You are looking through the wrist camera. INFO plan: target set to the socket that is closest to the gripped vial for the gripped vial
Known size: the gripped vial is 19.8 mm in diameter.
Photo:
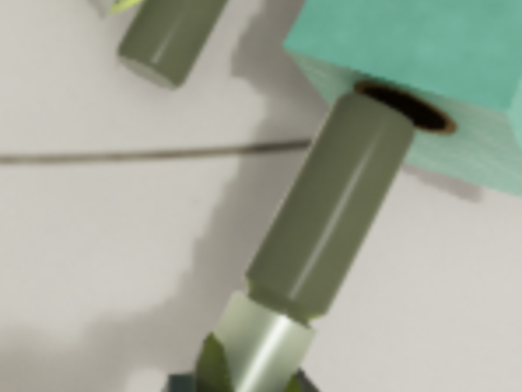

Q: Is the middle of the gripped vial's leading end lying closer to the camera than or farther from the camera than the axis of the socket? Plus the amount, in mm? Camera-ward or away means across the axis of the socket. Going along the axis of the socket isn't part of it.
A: Unclear from this view: somewhere between 2.0 mm closer and 10.0 mm farther. I'd look again from closer, or from another side.
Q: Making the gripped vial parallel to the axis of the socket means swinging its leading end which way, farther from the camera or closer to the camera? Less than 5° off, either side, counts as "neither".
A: neither
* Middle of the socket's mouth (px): (404, 109)
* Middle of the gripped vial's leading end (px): (379, 110)
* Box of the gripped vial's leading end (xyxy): [340, 89, 418, 130]
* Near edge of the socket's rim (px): (410, 96)
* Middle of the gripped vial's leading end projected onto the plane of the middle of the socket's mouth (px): (383, 102)
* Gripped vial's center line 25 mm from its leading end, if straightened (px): (332, 209)
